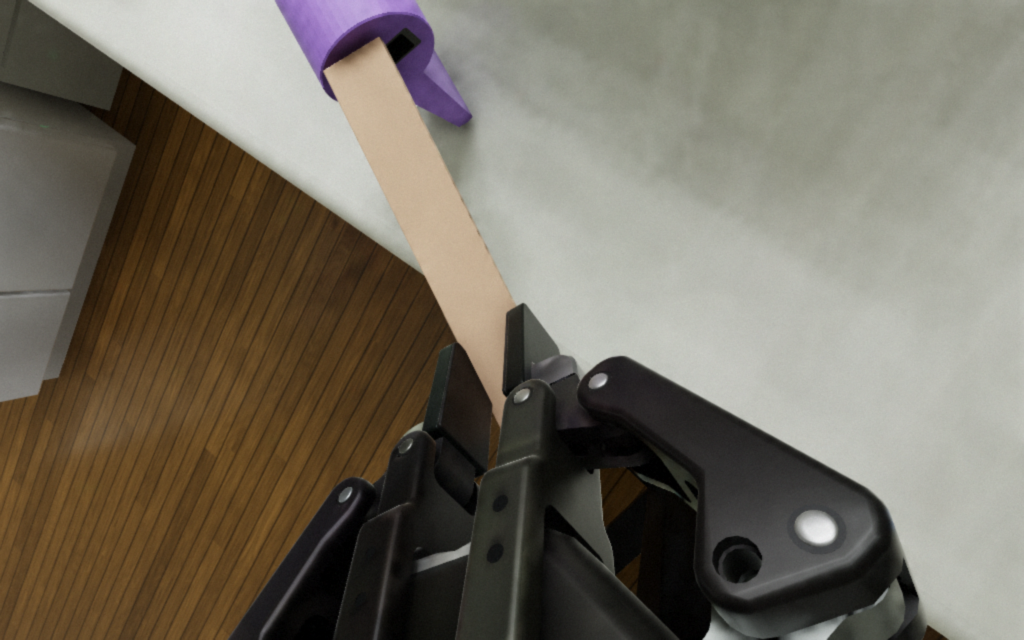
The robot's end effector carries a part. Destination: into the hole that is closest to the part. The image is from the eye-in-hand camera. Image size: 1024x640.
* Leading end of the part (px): (354, 57)
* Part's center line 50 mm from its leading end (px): (420, 190)
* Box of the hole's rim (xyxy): [345, 33, 415, 92]
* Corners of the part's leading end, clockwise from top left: (322, 70), (379, 35), (385, 44), (329, 77)
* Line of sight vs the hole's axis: 56°
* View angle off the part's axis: 56°
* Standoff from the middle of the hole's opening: 1.9 mm
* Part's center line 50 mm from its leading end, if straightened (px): (425, 185)
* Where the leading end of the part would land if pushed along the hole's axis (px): (351, 52)
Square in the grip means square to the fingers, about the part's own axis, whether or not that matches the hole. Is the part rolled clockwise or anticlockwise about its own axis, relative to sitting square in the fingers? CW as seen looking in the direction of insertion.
Clockwise
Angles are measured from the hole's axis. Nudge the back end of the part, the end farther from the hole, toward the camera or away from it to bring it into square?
Toward the camera
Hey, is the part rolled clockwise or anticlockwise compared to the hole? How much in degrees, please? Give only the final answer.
Clockwise, 12°
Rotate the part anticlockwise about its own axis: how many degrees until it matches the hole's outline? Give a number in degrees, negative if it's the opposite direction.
12
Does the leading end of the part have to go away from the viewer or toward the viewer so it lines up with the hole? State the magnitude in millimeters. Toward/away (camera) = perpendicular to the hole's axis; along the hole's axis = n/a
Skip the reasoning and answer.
Away, 12.6 mm
